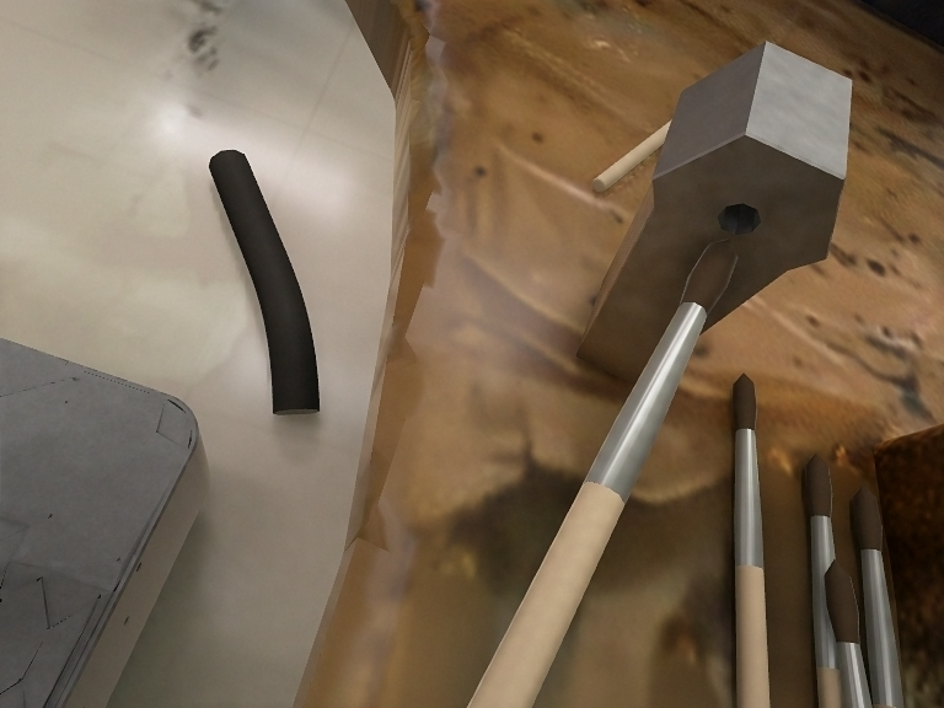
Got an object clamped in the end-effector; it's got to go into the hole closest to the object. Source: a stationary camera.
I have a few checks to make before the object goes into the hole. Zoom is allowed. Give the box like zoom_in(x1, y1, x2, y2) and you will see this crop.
zoom_in(630, 170, 820, 360)
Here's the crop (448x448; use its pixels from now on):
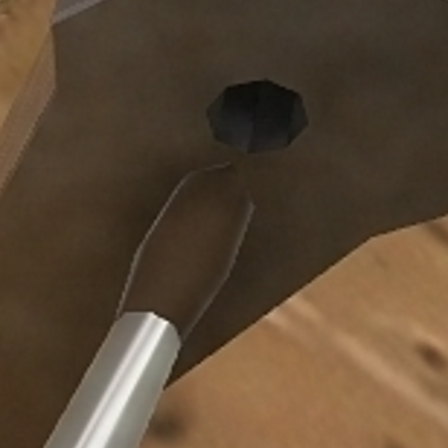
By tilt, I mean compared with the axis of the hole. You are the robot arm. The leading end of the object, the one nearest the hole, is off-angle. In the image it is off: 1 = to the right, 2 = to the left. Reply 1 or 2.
1
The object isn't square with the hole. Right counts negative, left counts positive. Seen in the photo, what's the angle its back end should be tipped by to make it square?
-9°
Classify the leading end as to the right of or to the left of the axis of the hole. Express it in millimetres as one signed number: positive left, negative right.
1.0
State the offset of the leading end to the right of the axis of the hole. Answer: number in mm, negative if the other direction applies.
-1.0
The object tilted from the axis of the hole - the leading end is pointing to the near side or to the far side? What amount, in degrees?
1° to the near side
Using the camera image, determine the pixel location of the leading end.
(231, 162)
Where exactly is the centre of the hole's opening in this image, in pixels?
(256, 117)
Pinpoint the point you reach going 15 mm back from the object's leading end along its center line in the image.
(162, 303)
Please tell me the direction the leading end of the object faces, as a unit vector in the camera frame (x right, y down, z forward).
[0.51, -0.73, 0.45]
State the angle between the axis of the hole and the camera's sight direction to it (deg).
40
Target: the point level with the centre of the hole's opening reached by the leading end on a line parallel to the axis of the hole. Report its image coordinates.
(236, 138)
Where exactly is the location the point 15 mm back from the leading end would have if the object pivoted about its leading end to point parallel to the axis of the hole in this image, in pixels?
(199, 309)
